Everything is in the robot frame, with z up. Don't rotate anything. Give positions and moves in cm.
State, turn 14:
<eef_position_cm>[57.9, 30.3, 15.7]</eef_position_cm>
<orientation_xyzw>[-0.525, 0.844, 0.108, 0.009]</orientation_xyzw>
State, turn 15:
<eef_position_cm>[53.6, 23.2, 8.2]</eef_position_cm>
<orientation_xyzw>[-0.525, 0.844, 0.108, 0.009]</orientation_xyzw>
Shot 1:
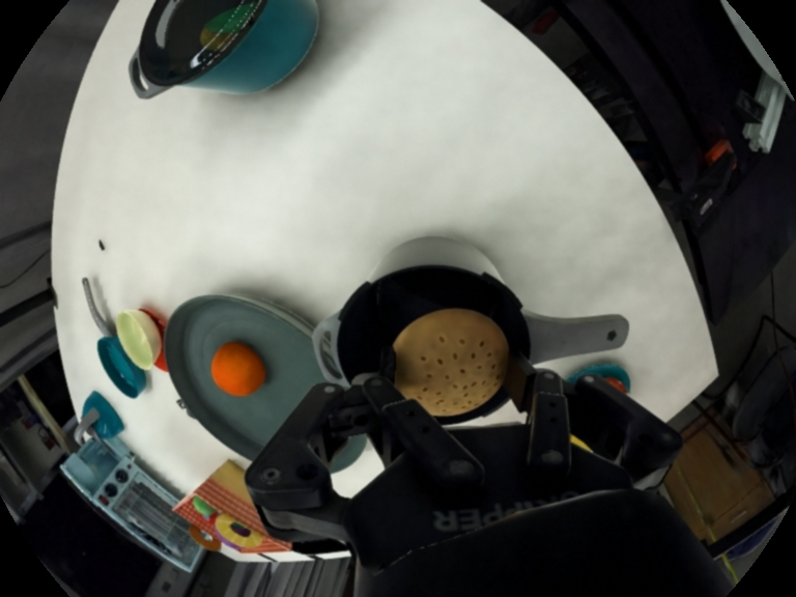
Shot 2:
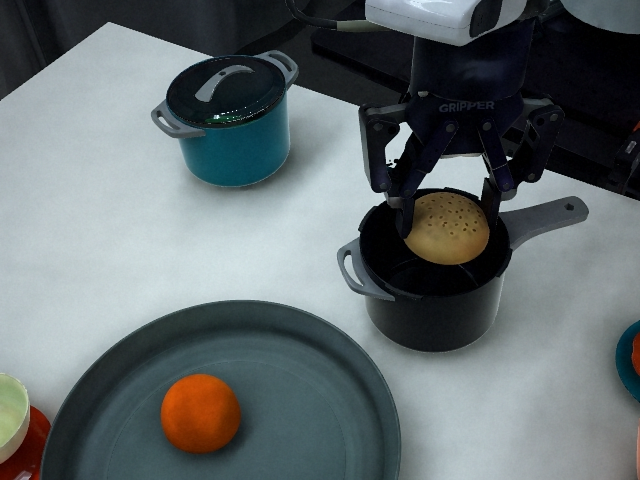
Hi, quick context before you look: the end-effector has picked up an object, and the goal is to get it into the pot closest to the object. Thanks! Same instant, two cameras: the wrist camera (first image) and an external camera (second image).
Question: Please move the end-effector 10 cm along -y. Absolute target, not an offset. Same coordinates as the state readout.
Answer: [53.6, 13.2, 8.2]
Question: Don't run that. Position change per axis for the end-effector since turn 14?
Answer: [-4.3, -7.1, -7.5]
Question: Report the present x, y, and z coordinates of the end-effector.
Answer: [53.6, 23.2, 8.2]
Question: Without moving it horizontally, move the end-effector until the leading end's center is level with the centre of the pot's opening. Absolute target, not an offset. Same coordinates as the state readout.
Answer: [53.6, 23.2, 7.8]
